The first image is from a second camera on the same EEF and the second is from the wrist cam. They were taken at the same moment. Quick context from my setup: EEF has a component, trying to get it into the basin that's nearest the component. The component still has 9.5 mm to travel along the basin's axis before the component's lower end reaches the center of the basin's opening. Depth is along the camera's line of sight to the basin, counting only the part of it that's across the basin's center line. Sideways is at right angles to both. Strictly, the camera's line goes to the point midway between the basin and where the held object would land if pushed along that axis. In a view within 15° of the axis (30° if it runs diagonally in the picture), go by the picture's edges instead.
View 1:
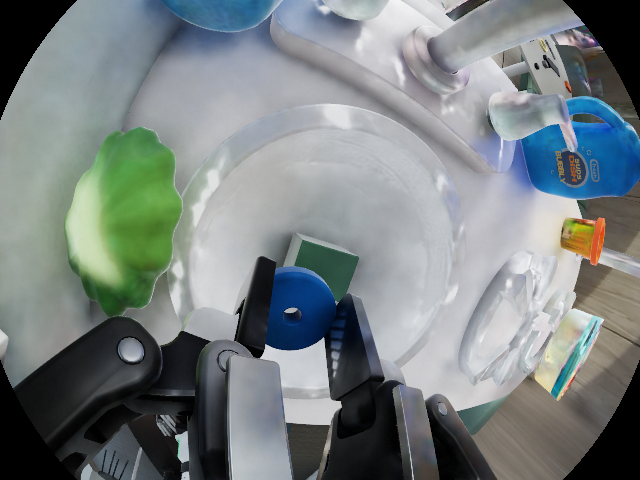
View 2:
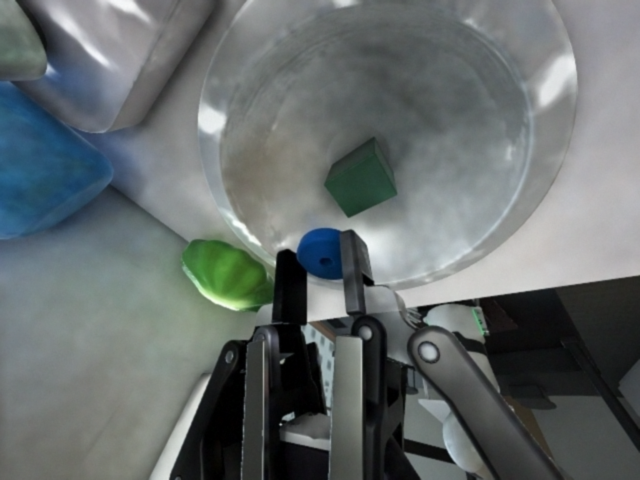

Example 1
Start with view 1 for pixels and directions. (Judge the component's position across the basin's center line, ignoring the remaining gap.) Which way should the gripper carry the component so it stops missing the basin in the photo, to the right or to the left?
It should carry it to the right.
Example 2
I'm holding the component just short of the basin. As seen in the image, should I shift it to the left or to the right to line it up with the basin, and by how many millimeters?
To the right, 25.3 mm
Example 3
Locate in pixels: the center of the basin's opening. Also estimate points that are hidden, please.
[342, 283]
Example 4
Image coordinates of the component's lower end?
[289, 304]
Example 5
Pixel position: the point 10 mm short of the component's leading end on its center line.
[292, 316]
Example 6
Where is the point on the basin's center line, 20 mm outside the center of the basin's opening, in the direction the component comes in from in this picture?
[358, 302]
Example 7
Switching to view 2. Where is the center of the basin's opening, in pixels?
[353, 208]
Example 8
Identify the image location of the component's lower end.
[329, 249]
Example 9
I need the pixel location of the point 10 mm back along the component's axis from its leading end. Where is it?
[326, 262]
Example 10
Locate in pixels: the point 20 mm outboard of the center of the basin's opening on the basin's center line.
[352, 232]
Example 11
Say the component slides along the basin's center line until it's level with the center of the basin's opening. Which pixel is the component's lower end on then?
[331, 238]
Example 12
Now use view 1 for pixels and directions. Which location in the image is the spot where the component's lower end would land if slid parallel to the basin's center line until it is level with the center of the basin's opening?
[287, 295]
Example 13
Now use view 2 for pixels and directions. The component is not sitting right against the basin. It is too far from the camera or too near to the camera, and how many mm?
Too far from the camera, by 24.2 mm.
